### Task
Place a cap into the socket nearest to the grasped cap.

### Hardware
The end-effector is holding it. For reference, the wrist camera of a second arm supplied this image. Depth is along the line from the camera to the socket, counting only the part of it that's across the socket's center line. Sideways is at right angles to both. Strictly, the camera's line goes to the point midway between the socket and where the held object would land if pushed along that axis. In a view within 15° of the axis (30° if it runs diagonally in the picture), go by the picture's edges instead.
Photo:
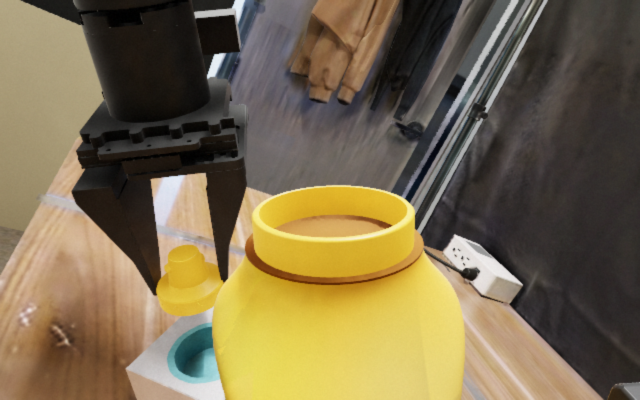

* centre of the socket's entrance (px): (209, 350)
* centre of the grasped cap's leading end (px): (193, 293)
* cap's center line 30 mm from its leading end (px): (183, 253)
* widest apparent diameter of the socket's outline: 71 px
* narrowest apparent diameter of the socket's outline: 48 px
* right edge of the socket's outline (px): (242, 339)
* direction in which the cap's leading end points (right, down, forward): [0.07, 0.88, 0.47]
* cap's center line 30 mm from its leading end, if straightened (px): (183, 253)
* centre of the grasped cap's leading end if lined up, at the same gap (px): (199, 309)
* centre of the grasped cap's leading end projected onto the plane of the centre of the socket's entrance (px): (203, 332)

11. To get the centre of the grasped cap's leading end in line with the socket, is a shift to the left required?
no

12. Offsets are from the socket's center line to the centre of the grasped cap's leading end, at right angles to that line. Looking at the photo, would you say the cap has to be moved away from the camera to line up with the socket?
No

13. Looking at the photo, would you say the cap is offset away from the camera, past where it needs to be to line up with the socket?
Yes

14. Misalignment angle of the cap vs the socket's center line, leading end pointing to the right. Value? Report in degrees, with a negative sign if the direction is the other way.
0
